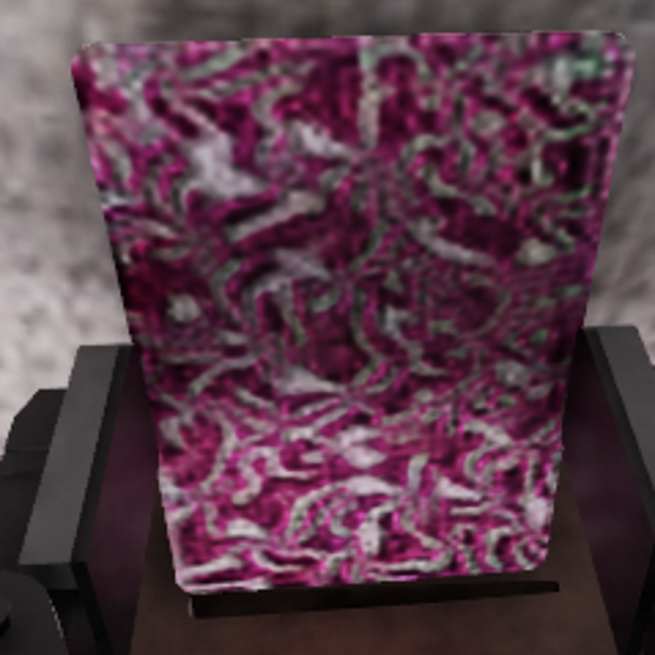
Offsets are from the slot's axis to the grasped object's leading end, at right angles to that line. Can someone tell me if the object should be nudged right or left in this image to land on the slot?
It should be nudged right.

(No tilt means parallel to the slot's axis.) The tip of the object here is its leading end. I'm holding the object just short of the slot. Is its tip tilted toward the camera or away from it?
Toward the camera.

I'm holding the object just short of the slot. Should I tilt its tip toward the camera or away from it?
Away from the camera.

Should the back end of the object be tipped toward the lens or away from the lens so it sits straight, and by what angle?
Toward the lens, 9°

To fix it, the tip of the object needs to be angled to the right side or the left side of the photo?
It needs to be angled to the left side.

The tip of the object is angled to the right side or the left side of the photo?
It is angled to the right side.
